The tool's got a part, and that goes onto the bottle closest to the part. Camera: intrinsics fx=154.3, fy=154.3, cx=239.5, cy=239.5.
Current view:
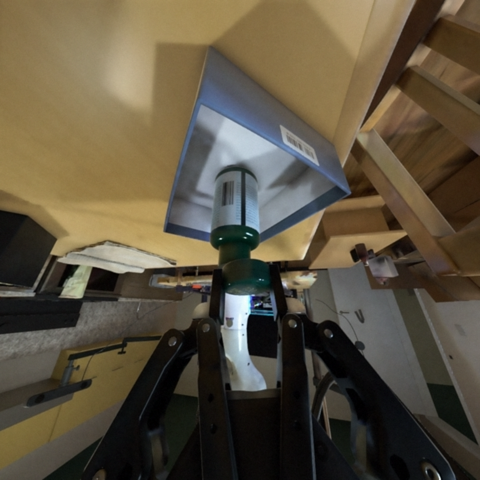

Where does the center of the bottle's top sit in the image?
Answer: [234, 267]
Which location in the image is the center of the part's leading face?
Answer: [245, 268]
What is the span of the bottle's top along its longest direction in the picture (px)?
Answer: 33 px
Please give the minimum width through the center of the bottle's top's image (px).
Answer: 8 px
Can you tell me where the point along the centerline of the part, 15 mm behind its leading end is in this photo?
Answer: [246, 286]
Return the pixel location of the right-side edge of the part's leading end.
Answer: [268, 267]
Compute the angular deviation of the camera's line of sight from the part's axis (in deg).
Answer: 67°
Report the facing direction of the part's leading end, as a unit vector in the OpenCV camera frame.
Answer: [-0.05, -0.83, 0.55]
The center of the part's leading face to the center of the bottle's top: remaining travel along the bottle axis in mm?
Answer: 4.0 mm
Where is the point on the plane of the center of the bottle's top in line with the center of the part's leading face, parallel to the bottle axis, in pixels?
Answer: [245, 264]
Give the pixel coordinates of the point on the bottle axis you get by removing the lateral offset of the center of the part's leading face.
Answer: [234, 271]
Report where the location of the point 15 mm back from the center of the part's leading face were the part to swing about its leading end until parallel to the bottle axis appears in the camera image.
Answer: [245, 286]
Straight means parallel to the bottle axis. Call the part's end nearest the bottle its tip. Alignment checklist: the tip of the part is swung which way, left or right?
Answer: left
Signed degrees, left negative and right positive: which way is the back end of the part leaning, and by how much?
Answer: +3°
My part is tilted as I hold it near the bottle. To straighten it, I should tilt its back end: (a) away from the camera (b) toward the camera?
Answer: a
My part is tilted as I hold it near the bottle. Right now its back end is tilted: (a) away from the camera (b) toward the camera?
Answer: b
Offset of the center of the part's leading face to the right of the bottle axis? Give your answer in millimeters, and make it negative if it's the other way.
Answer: +10.0
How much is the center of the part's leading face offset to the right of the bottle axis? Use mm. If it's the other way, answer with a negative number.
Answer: +10.0
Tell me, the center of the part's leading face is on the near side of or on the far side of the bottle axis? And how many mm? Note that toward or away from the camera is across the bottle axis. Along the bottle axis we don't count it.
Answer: Unclear from this view: probably between 21.0 mm to the near side and 4.0 mm to the near side. A closer look or another angle would help.
